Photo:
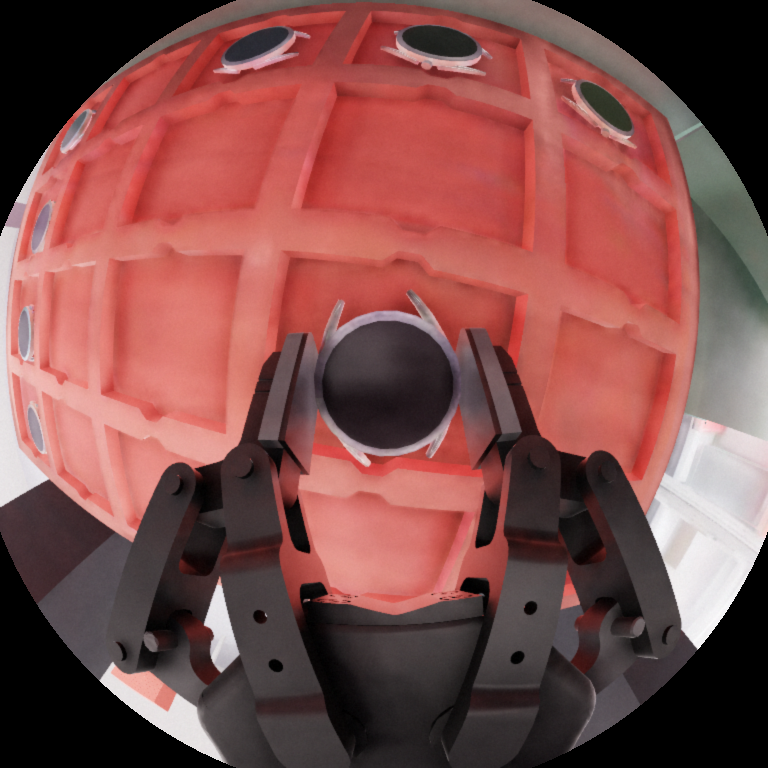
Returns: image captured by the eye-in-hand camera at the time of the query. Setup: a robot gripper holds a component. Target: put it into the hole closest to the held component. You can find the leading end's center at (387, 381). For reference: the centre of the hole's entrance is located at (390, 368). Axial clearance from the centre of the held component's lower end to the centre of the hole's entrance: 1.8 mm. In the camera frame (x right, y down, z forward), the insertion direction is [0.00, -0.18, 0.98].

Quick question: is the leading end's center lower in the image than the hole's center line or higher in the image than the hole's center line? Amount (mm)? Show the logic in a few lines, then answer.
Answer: Leading end at (387, 381), hole at (390, 368)
Gap along the axis ≈ 1.8 mm
Pushed straight in, it lands at (387, 380)
Its miss has a component of 11.8 px toward the bottom of the picture
Scale that way ≈ 2.9 px/mm
Offset = 11.8 / 2.9 = 4.1 mm
=> Lower, 4.1 mm
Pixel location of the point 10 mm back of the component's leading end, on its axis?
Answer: (388, 387)
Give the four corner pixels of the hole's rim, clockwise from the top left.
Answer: (282, 238), (530, 282), (484, 487), (258, 452)
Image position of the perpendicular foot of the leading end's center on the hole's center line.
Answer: (390, 369)
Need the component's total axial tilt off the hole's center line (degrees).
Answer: 1°
